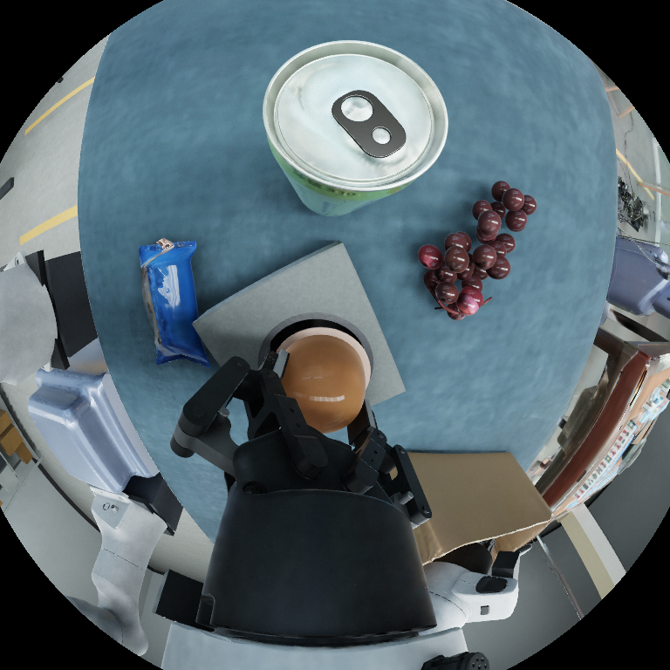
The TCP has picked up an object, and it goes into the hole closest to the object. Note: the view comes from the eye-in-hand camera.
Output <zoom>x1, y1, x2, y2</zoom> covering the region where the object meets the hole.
<zoom>200, 270, 410, 480</zoom>
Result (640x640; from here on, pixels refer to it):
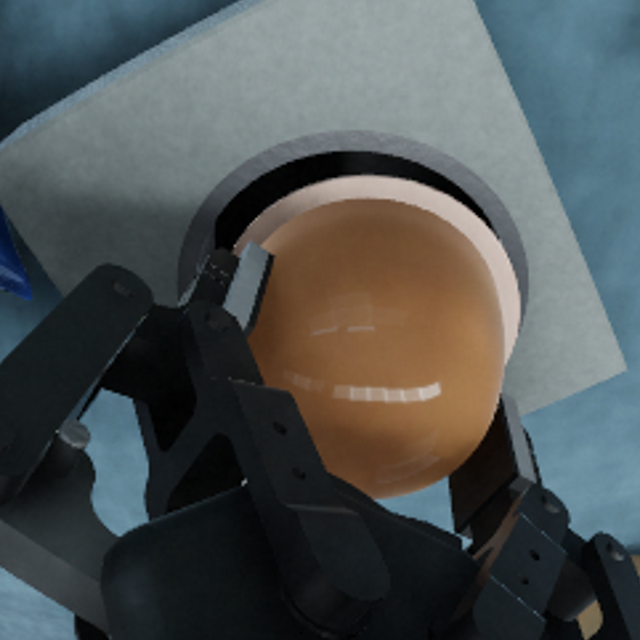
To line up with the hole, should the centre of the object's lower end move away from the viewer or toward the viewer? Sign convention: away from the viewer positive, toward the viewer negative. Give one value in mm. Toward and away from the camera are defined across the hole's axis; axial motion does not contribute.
-3.2
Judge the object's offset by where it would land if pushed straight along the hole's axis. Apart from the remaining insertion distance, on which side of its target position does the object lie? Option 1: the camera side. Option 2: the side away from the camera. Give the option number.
2
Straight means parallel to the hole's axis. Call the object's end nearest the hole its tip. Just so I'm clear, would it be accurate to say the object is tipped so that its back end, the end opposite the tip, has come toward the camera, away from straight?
Yes
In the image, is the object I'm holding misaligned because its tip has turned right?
Yes
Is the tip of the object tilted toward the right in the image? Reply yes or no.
yes
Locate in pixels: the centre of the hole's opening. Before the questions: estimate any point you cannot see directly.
(352, 299)
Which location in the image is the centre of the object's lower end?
(368, 317)
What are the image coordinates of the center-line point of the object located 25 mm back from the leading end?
(367, 368)
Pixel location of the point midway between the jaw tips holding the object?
(364, 352)
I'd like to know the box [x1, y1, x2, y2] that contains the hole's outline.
[196, 150, 509, 421]
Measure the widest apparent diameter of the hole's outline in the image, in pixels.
313
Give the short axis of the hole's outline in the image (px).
270
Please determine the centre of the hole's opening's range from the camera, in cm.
21.4 cm
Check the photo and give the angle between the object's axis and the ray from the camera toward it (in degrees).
30
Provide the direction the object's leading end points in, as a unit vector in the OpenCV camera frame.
[-0.04, -0.36, 0.93]
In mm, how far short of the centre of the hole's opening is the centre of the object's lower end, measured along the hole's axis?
4.2 mm
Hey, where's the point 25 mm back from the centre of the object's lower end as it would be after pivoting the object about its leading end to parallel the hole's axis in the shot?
(370, 372)
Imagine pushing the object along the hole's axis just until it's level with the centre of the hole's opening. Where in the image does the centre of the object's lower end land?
(368, 309)
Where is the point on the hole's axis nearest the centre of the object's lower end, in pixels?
(352, 307)
